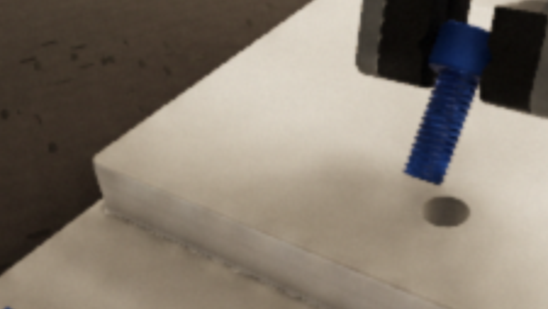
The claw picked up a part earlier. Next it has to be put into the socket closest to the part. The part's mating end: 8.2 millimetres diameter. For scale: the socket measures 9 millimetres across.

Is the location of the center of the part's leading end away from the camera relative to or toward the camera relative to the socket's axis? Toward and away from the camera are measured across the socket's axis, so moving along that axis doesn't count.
Away

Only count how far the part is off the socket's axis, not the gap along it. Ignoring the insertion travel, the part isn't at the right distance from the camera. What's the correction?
Bring it closer to the camera.

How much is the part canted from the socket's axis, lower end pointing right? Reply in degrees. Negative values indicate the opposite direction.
-17

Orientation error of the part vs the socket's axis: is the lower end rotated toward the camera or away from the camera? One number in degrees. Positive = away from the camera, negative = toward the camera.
-39
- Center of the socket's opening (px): (445,210)
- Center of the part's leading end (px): (422,179)
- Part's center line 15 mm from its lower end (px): (449,103)
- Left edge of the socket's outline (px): (421,209)
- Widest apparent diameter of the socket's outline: 48 px
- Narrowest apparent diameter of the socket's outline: 30 px
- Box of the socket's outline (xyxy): [421, 196, 469, 226]
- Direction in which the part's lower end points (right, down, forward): [-0.33, 0.94, 0.10]
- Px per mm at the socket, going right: 5.4
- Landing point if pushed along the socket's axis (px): (421,202)
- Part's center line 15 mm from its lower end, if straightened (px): (425,111)
